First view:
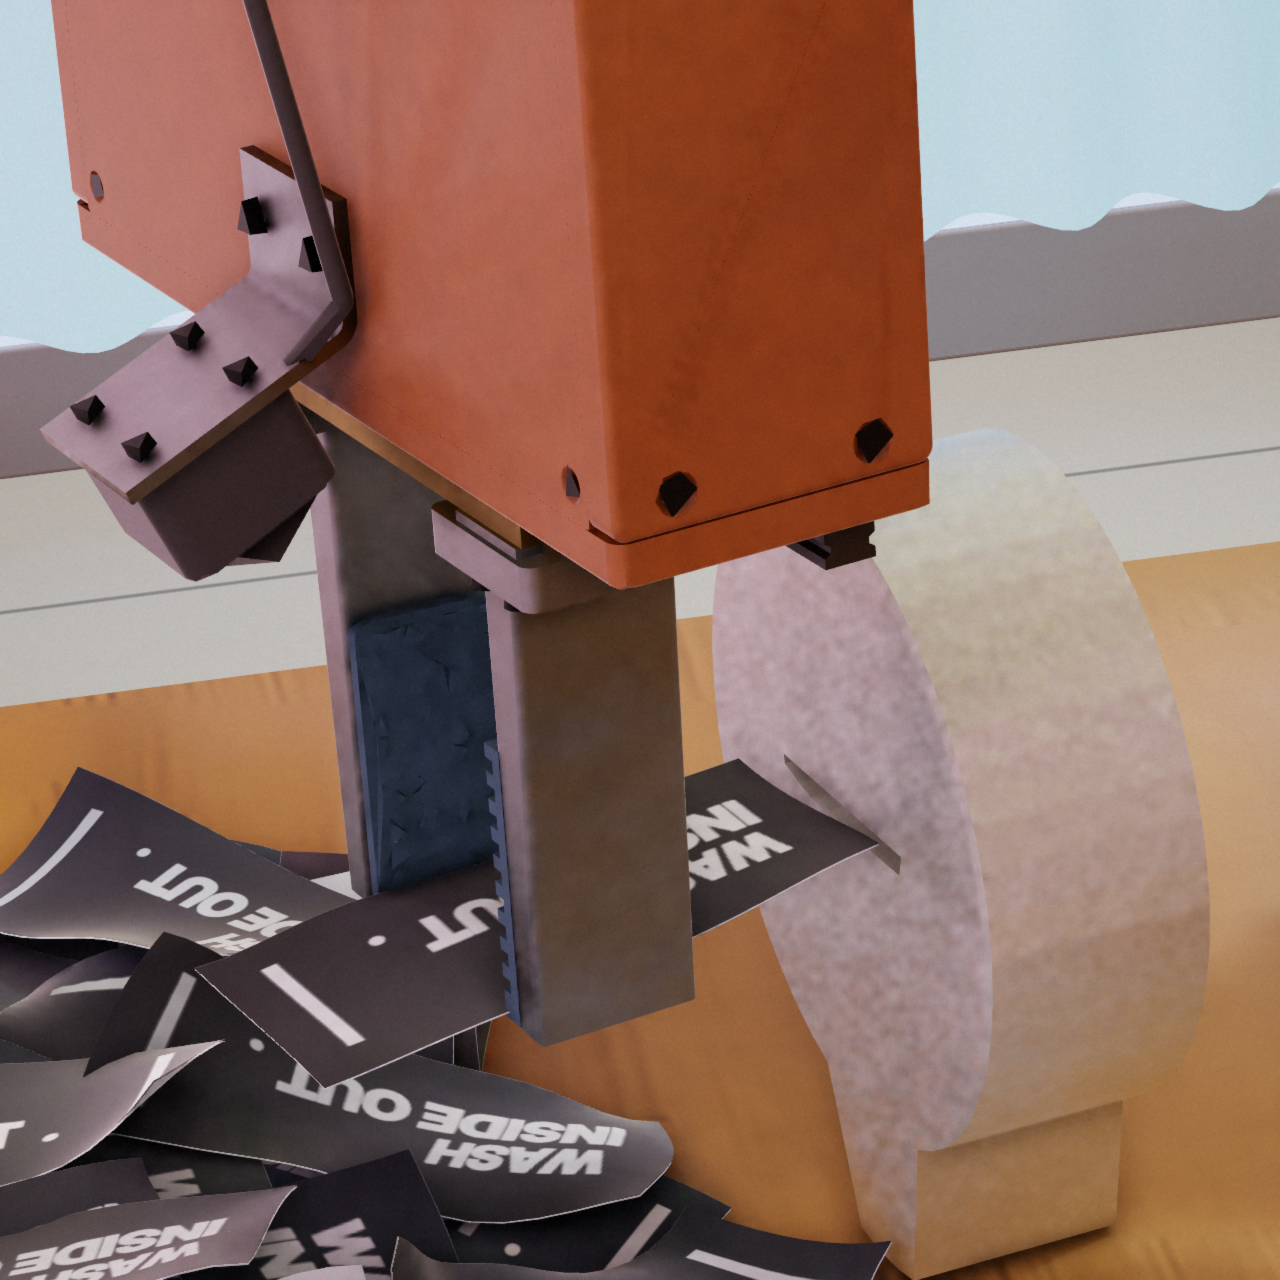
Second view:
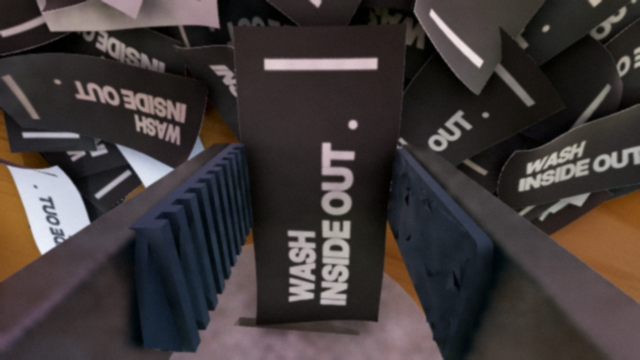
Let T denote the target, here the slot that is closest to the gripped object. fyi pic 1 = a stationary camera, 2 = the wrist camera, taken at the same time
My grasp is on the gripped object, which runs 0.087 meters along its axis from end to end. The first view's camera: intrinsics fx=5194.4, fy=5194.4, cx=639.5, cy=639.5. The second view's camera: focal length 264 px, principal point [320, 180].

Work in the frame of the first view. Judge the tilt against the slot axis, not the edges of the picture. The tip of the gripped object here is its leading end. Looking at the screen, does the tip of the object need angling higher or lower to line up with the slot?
Lower
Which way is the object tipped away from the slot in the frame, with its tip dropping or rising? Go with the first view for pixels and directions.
rising
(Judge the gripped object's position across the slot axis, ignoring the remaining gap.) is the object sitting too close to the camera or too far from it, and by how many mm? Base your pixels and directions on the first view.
too far from the camera, 6 mm
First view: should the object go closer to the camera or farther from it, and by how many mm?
closer to the camera, 6 mm
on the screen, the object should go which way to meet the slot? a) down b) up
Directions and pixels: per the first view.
a
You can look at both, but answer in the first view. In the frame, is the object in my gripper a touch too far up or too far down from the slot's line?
up
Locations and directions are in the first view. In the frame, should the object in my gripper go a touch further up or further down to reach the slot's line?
down
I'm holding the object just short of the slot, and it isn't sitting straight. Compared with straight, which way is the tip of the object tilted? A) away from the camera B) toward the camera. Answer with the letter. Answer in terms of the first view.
A
